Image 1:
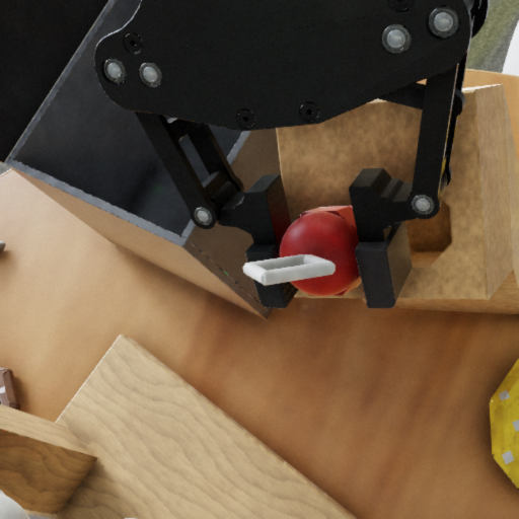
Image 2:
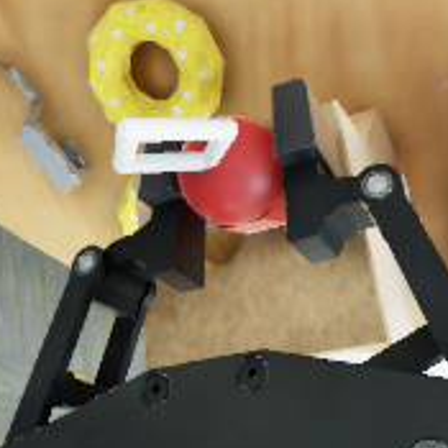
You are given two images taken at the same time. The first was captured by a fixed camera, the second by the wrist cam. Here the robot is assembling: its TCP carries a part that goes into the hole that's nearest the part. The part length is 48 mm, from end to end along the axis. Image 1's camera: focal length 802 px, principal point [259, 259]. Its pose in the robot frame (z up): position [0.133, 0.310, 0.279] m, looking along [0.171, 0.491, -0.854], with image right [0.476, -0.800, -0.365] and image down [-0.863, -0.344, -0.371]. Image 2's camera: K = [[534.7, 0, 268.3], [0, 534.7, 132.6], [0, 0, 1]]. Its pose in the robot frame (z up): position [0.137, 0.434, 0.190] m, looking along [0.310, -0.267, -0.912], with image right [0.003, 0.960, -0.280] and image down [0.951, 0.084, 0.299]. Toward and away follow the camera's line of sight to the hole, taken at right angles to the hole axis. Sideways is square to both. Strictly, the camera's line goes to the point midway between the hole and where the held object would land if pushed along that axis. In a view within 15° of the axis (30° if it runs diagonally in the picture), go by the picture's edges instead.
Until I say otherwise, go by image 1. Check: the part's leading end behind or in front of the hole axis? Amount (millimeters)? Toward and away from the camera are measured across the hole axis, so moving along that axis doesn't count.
17.1 mm behind
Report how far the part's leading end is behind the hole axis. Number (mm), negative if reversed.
17.1
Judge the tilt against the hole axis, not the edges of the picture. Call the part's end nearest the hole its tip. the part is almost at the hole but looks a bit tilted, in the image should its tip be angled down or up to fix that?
its tip should be angled up.
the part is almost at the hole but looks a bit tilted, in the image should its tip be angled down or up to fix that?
its tip should be angled up.
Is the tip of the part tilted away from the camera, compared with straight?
Yes
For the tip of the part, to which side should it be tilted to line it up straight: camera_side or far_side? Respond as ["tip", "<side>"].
["tip", "camera_side"]
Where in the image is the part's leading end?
[339, 246]
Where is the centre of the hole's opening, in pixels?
[408, 225]
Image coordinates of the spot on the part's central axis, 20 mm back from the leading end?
[311, 258]
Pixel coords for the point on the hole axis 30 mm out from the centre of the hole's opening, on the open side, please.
[370, 250]
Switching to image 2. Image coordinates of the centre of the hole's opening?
[206, 219]
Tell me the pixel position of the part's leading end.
[259, 179]
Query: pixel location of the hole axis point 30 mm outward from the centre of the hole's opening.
[134, 194]
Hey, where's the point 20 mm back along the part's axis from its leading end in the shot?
[216, 163]
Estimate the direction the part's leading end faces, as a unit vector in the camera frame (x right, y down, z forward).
[0.38, 0.23, 0.89]
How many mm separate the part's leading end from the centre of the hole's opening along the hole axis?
7.5 mm
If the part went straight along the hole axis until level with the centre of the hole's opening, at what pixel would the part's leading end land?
[271, 187]
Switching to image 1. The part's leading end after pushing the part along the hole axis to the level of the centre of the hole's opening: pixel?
[349, 240]
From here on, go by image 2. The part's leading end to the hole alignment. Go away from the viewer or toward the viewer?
Away
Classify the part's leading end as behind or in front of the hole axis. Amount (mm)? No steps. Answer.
11.9 mm in front
